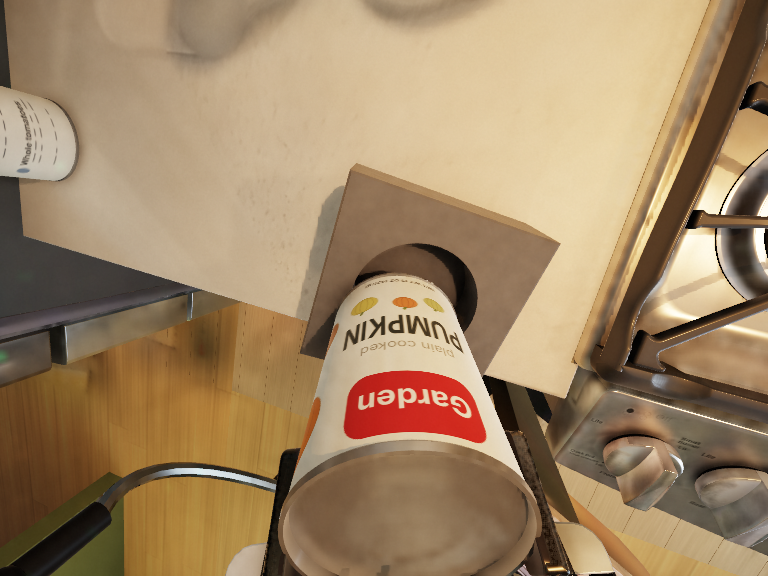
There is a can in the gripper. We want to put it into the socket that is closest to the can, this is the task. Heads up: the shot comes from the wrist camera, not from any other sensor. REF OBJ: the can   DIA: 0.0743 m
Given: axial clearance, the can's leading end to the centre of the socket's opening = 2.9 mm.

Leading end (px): (395, 329)
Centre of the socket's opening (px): (413, 304)
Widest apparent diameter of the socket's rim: 127 px
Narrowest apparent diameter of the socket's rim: 112 px
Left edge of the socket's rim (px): (351, 312)
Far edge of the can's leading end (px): (402, 377)
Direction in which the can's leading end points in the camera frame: [0.00, -0.42, 0.91]
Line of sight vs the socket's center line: 28.5°
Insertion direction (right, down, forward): [-0.01, -0.42, 0.91]
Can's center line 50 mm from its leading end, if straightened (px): (399, 387)
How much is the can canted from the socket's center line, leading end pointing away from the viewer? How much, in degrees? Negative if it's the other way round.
0.4
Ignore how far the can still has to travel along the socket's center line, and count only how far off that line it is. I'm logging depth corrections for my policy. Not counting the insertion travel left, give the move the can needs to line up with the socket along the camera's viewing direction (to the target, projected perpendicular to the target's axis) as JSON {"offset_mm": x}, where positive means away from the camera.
{"offset_mm": -13.8}
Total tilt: 0.5°
